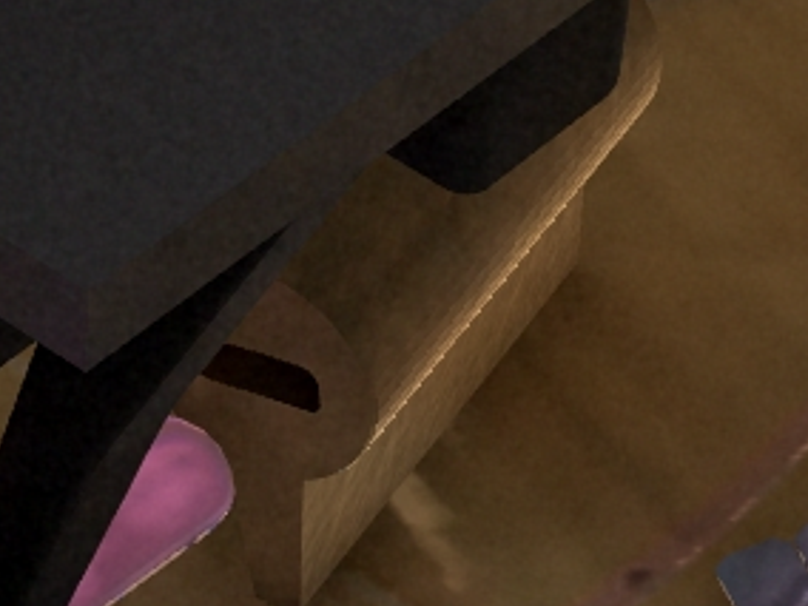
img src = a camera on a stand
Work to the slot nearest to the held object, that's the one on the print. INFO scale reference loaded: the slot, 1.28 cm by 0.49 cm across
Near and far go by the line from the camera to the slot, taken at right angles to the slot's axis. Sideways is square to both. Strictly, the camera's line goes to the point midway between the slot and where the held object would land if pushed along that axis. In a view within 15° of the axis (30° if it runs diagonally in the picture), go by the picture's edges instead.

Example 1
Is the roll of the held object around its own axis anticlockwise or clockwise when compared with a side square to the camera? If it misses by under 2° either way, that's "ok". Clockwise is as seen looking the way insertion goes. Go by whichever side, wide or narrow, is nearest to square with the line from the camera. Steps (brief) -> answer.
Across its leading end, its midline runs from (184, 413) to (243, 481)
Square to the camera, that would run from (187, 411) to (240, 484)
So it's rolled about 8° anticlockwise
Answer: Anticlockwise

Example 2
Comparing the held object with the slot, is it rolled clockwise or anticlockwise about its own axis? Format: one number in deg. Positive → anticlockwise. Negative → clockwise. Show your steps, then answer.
Across its leading end, its midline runs from (184, 413) to (243, 481)
Matched to the slot, that would run from (180, 430) to (247, 464)
So it's rolled about 34° clockwise
Answer: -34

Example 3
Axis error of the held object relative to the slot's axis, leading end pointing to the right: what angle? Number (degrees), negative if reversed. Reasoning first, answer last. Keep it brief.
Leading end at (213, 447)
10 mm back along its center line: (132, 506)
If it were straight, that would be at (152, 519)
The difference has a component of 23.4 px to the left
At about 12.25 px/mm, that's 23.4 / 12.25 = 1.9 mm
Its rear end leans asin(1.9 / 10) = 11° that way, so its leading end points to the right
Answer: +11

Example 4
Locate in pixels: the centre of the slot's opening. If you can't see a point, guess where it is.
(253, 372)

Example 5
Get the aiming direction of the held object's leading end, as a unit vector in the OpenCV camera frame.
[0.60, -0.46, 0.65]

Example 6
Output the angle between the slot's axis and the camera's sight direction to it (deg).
49

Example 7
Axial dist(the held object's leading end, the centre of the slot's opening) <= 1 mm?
No

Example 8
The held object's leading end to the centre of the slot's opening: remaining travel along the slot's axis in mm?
9.8 mm

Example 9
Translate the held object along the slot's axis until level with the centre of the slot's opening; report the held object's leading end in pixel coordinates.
(272, 379)

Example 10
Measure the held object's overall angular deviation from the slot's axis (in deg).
12
